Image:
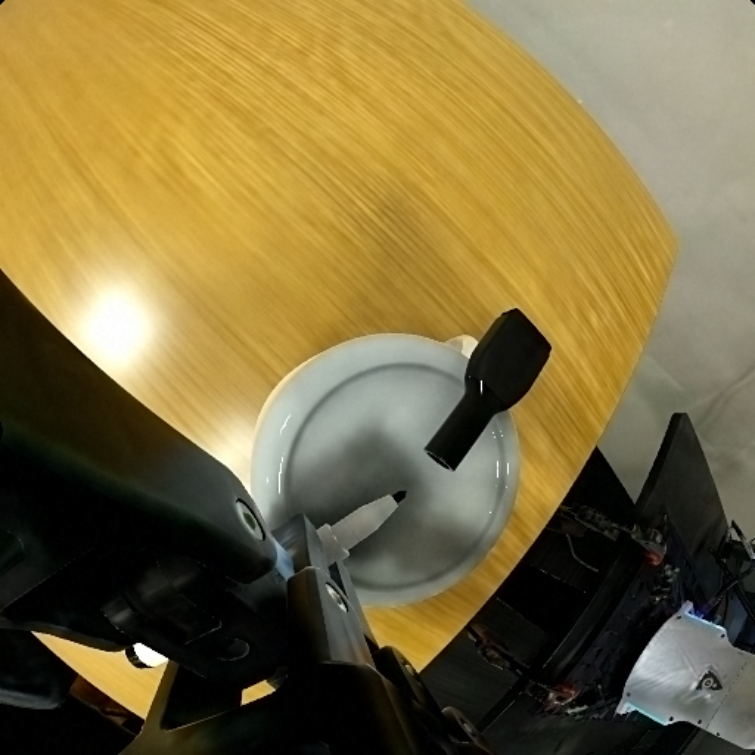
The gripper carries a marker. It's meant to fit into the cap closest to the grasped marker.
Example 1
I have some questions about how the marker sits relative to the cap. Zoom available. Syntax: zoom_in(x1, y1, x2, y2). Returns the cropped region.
zoom_in(290, 400, 490, 600)
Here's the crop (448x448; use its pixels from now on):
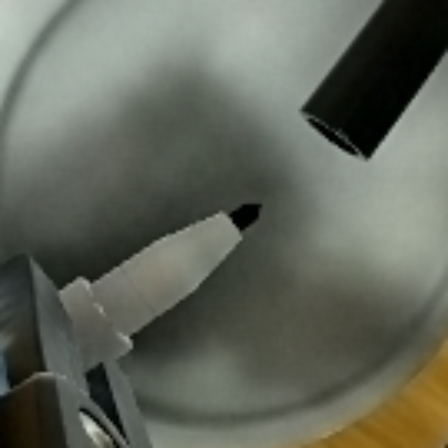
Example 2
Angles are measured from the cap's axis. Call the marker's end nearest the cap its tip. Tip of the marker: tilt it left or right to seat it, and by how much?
Left by 15°
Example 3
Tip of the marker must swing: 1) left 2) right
1
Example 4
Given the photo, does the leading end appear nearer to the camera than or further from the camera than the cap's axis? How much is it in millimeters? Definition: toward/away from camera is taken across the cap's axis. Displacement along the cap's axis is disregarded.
Hard to tell from this view: somewhere between 5.0 mm nearer and 6.0 mm further. A closer look or another angle would help.
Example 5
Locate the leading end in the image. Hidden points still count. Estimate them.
(261, 203)
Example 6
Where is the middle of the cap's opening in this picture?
(332, 136)
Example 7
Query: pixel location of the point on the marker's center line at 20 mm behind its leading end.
(115, 306)
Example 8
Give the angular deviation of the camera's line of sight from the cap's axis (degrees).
82°
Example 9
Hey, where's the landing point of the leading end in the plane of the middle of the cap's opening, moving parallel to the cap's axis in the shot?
(320, 128)
